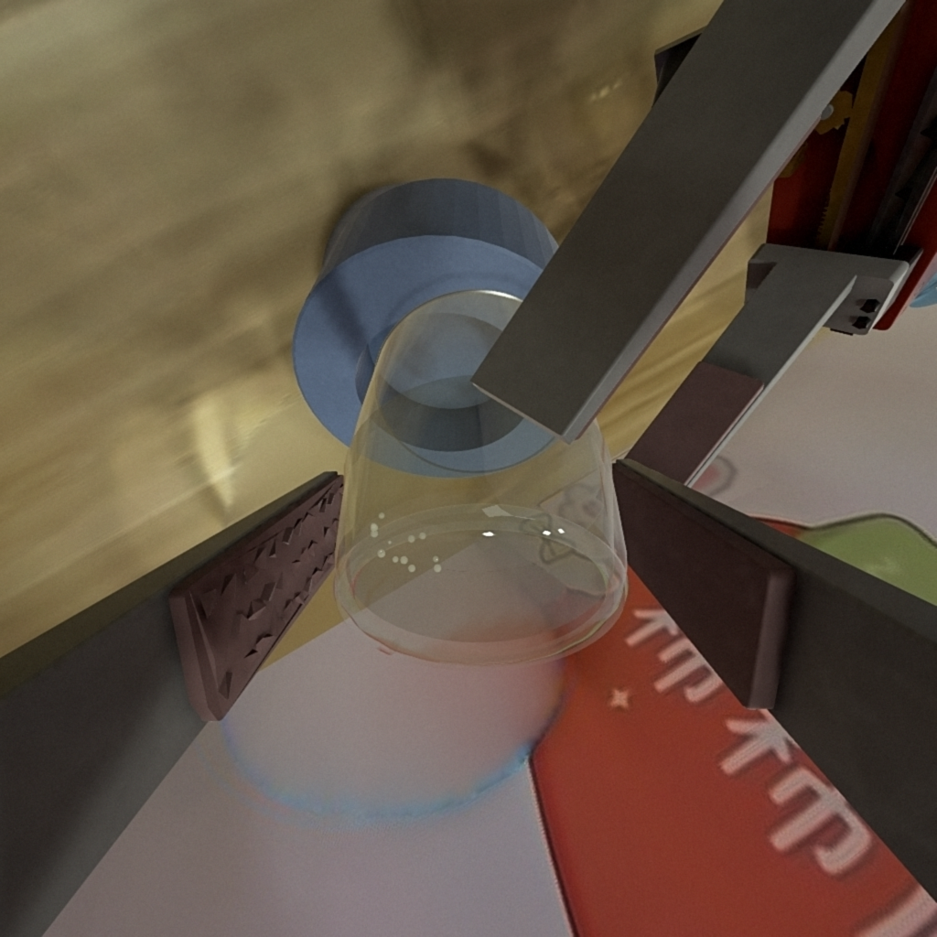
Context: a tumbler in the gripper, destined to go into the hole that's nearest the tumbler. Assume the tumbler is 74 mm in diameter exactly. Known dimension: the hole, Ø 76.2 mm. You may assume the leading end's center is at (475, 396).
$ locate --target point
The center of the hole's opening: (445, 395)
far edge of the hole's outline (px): (446, 451)
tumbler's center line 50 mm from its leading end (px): (477, 490)
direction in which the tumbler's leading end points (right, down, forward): [0.00, -0.65, 0.76]
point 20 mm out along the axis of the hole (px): (443, 429)
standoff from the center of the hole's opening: 18.6 mm
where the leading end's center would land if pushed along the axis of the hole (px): (474, 365)
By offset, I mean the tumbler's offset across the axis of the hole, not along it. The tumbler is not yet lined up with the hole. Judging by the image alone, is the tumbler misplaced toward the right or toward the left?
Toward the right
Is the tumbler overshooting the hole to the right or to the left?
right
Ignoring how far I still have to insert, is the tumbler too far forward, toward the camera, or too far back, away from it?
It's too far forward.
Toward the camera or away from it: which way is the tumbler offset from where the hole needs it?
Toward
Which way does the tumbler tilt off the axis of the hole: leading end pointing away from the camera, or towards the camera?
away
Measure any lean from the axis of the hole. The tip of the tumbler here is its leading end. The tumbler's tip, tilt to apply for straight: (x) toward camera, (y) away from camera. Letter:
x
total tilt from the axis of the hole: 12°
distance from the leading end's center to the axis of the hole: 20.1 mm
